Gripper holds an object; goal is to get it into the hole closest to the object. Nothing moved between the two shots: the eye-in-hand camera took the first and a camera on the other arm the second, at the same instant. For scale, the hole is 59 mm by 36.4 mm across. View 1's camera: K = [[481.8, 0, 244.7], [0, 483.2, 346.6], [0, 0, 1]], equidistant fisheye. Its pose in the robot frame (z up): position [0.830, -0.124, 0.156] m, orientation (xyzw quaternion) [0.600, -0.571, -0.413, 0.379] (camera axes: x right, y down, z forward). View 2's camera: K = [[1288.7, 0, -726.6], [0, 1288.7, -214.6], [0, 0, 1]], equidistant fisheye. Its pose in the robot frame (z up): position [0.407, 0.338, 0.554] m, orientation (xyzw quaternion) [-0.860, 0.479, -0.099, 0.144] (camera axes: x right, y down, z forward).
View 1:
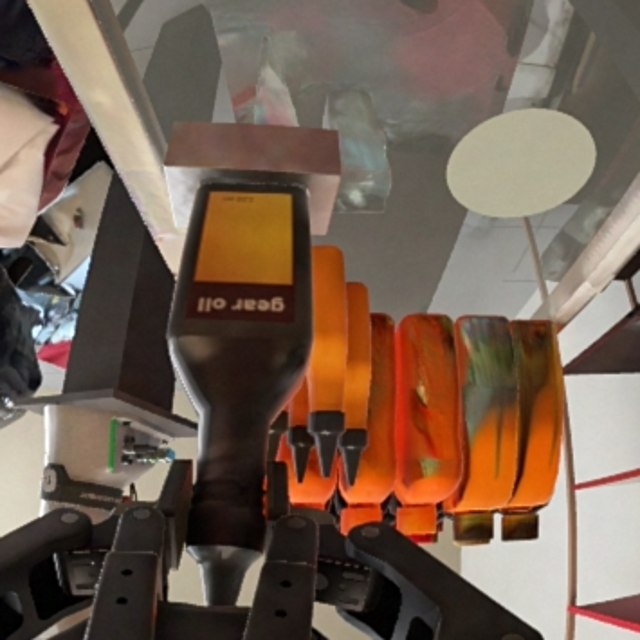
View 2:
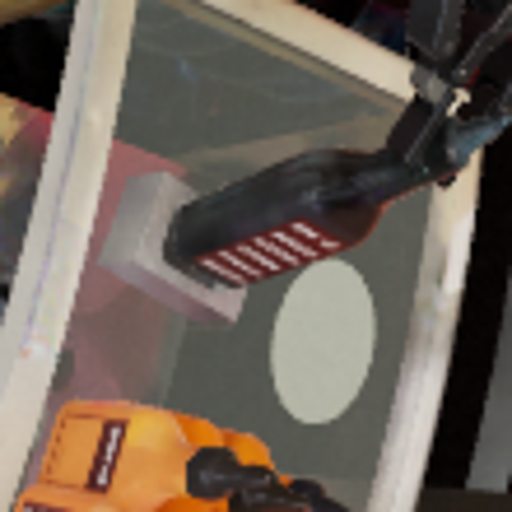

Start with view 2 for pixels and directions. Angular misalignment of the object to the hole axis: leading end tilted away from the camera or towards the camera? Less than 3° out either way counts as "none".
Towards

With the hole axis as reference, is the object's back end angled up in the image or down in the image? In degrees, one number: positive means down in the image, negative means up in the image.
-11

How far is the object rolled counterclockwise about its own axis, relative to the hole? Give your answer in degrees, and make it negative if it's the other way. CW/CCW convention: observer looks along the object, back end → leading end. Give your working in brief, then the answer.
Across its leading end, its midline runs from (203, 275) to (211, 220)
Matched to the hole, that would run from (202, 274) to (212, 220)
So it's rolled about 2° counterclockwise
So: 2
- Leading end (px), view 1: (251, 206)
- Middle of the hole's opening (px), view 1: (251, 202)
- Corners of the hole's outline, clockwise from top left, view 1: (193, 176), (311, 183), (303, 225), (198, 219)
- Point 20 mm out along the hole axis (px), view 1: (249, 232)
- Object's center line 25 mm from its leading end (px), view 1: (249, 238)
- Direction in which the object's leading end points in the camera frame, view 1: [0.06, -0.82, 0.57]
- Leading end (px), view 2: (207, 247)
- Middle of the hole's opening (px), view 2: (203, 248)
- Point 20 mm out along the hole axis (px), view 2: (227, 246)
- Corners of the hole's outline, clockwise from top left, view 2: (179, 195), (246, 238), (225, 299), (157, 258)
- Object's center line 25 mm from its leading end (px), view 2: (240, 235)
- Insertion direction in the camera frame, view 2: [-0.03, 0.34, 0.94]
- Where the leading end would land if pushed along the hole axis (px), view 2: (203, 247)
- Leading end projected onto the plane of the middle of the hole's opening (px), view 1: (252, 201)
